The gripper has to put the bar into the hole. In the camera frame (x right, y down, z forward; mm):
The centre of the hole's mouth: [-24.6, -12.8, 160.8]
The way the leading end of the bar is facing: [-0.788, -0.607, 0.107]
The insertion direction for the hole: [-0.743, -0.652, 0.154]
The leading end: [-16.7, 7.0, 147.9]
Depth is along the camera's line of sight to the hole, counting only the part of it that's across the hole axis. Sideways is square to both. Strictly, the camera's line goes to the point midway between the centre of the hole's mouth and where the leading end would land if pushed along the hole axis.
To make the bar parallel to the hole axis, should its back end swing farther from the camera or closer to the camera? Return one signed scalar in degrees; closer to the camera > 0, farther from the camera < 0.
2
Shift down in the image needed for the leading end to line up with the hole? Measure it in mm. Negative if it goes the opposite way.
-10.4
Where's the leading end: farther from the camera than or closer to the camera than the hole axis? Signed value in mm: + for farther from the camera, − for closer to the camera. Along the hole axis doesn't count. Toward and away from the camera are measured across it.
-9.0
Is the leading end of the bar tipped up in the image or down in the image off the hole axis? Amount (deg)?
4° down
